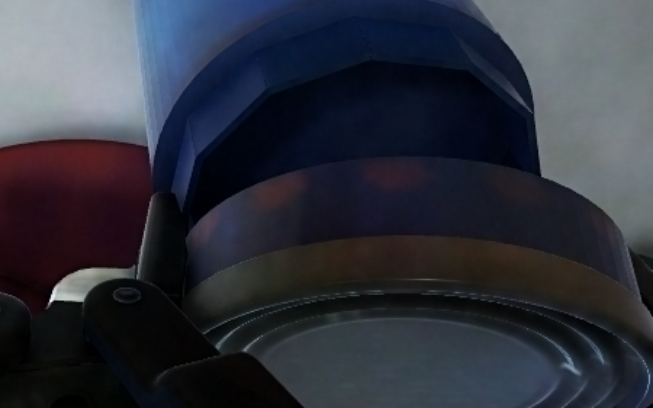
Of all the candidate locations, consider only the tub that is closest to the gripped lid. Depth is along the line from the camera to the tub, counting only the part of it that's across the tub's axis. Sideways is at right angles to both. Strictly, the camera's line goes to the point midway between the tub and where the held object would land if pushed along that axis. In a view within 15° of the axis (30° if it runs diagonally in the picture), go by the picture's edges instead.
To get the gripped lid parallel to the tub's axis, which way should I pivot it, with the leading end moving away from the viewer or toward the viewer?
away
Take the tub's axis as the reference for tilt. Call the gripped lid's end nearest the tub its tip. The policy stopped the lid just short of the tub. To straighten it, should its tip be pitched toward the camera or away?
Its tip should be pitched away from the camera.
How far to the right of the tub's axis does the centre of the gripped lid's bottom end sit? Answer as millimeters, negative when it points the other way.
0.3
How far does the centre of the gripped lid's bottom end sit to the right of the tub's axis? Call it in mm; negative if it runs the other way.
0.3
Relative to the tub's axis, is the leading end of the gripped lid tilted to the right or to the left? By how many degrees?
right, 16°
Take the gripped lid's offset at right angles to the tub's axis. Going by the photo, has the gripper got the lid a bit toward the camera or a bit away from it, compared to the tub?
A bit away from the camera, 5.4 mm.
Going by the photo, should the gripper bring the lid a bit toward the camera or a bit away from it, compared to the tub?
A bit toward the camera, 5.4 mm.
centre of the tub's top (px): (360, 209)
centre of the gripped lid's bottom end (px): (392, 284)
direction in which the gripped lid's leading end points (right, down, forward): [0.09, -0.78, 0.62]
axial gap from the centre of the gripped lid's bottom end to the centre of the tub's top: 13.6 mm
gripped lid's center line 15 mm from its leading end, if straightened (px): (421, 356)
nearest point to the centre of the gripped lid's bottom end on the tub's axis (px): (382, 265)
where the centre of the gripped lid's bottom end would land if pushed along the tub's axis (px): (369, 228)
